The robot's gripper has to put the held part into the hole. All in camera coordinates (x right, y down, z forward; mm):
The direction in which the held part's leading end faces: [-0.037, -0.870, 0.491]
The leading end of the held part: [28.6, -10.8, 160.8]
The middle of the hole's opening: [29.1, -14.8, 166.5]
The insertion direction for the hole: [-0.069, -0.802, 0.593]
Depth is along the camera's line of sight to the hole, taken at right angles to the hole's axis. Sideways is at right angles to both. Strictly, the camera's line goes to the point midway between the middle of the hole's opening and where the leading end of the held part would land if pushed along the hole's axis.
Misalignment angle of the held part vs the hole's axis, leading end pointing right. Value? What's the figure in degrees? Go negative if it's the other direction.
+3.7

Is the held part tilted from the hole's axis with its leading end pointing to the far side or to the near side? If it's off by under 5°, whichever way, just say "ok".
Near side

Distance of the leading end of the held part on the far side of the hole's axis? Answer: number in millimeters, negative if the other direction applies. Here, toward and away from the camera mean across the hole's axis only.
-2
